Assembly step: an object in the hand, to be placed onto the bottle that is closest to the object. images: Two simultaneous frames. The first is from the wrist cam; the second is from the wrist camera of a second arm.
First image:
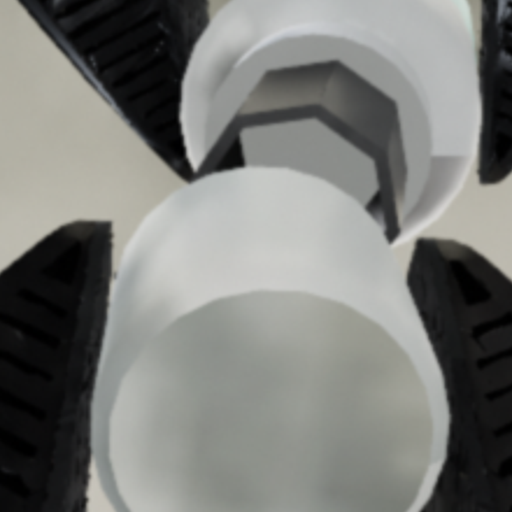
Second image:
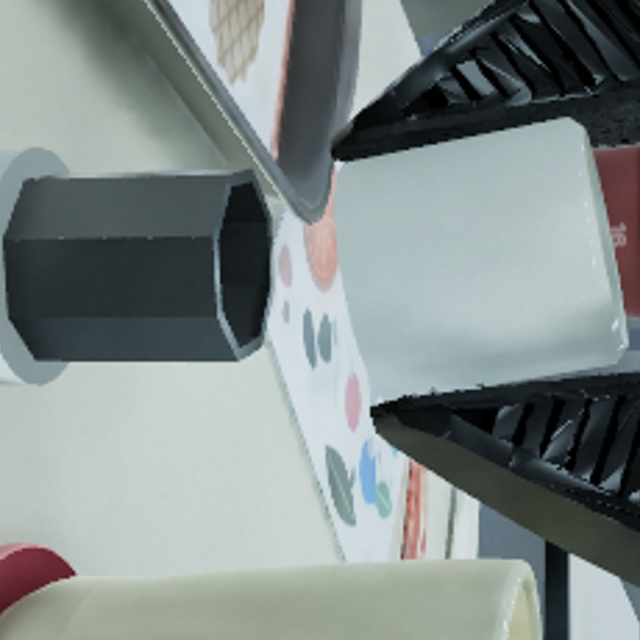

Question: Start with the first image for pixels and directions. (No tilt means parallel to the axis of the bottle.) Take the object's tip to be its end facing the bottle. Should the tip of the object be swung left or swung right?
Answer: It should be swung right.
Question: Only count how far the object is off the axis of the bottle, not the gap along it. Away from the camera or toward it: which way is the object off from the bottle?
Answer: away
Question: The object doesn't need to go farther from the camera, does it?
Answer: No, it doesn't.
